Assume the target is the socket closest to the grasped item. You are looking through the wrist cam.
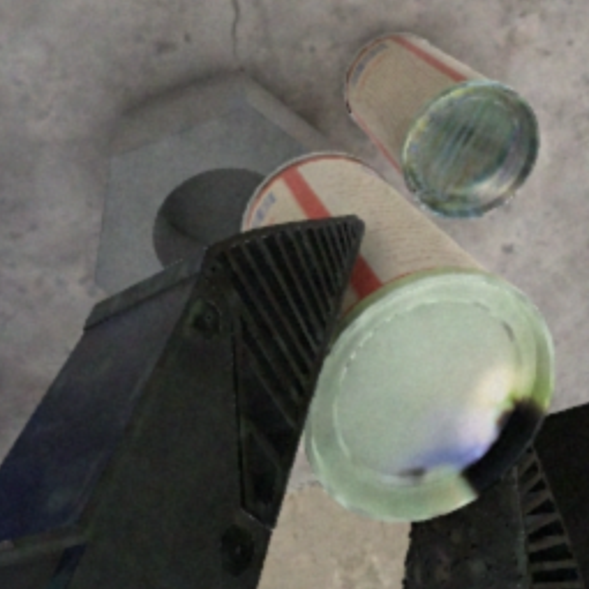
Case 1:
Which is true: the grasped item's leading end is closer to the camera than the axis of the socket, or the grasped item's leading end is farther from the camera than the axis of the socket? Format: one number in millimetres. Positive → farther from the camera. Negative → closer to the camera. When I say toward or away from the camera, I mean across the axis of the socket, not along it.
-15
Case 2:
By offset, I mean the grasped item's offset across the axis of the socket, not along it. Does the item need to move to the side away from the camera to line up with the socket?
Yes
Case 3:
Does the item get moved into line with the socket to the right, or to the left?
left
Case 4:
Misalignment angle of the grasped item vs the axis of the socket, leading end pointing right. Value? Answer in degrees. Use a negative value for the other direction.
-4
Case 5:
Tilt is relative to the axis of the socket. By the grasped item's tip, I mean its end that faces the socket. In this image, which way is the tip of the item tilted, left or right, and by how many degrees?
Left, 4 degrees
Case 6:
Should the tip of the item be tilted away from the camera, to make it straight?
No
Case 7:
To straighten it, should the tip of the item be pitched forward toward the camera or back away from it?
The tip should be pitched forward toward the camera.
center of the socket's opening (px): [226, 232]
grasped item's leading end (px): [322, 229]
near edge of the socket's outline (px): [208, 170]
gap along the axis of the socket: 44 mm
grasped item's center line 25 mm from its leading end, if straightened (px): [340, 271]
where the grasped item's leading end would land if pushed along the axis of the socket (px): [299, 174]
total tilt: 7°
